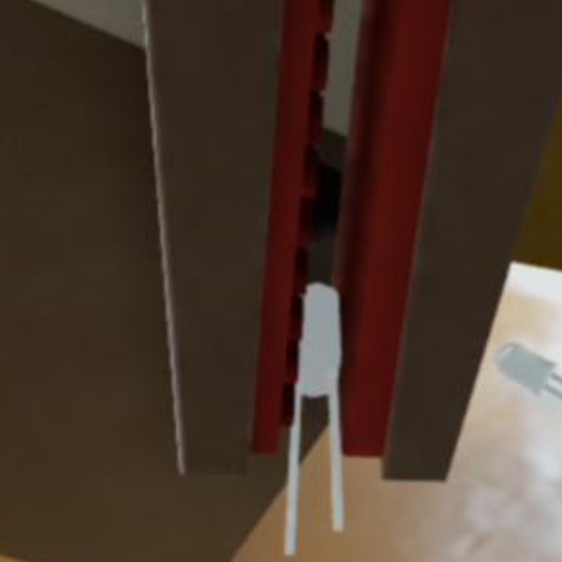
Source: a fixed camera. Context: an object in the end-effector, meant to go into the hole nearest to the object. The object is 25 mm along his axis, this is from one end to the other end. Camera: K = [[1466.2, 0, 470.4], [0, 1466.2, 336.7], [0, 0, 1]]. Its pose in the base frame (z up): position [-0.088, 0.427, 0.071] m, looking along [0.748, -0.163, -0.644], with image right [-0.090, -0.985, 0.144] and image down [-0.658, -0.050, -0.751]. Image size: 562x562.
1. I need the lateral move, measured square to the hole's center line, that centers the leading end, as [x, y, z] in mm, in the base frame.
[0.0, -0.3, -6.4]

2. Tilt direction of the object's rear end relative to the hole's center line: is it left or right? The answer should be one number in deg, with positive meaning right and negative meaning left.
-1

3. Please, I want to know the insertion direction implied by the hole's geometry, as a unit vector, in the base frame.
[1.00, 0.00, 0.00]

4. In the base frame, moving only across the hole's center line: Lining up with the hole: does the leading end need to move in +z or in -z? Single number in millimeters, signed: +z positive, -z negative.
-6.4

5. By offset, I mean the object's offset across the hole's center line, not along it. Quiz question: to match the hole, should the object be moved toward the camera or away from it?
Away from it

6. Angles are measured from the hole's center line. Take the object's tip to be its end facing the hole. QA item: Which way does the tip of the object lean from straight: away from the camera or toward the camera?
The tip leans 4° toward the camera.

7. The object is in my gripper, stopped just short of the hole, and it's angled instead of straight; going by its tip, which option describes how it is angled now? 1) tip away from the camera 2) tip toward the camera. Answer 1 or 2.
2

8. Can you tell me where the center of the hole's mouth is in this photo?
[311, 202]

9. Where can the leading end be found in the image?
[316, 293]

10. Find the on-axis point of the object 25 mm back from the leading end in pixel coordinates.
[312, 549]

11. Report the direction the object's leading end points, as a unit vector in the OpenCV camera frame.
[-0.06, -0.71, 0.70]

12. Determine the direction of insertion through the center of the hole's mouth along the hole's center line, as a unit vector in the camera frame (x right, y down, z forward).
[-0.09, -0.66, 0.75]

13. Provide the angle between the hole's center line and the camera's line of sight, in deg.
36 degrees

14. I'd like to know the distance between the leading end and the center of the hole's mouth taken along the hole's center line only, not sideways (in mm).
21.1 mm

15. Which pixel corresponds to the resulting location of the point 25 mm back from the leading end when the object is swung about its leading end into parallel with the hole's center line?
[320, 532]

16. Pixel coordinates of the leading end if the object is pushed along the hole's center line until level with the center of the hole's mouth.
[313, 144]
